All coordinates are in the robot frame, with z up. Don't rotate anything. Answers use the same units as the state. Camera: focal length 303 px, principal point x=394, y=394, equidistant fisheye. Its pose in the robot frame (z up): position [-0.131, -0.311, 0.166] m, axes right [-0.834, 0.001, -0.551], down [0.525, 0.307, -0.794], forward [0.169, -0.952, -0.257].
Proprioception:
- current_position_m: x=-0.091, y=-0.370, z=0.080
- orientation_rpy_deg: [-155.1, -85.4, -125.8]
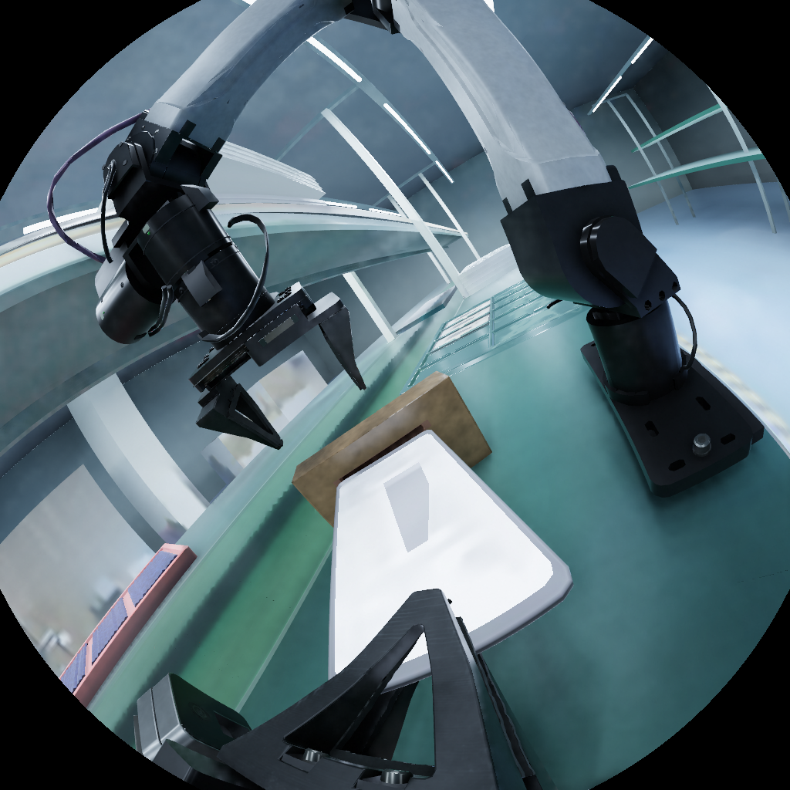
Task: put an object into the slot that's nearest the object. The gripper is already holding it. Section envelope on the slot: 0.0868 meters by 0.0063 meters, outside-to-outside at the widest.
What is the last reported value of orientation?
[-155.1, -85.4, -125.8]
